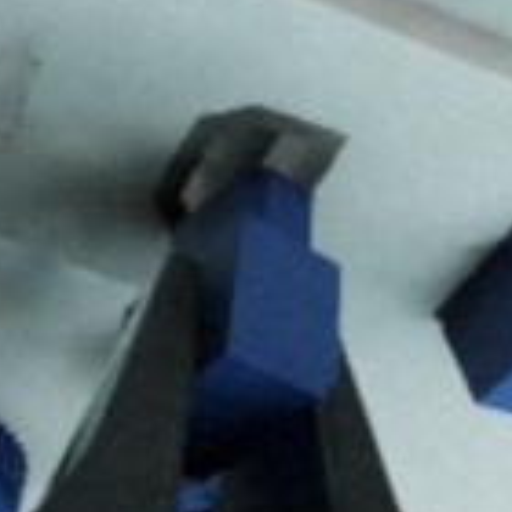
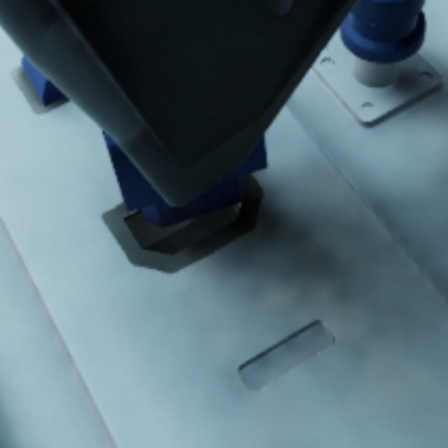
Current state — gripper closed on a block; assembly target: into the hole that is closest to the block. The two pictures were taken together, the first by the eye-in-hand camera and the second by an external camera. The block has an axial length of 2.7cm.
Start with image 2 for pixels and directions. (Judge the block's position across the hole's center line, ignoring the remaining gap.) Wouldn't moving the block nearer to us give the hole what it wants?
Yes
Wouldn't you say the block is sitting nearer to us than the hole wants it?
No
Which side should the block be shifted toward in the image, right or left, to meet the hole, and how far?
Left, 1.3 mm
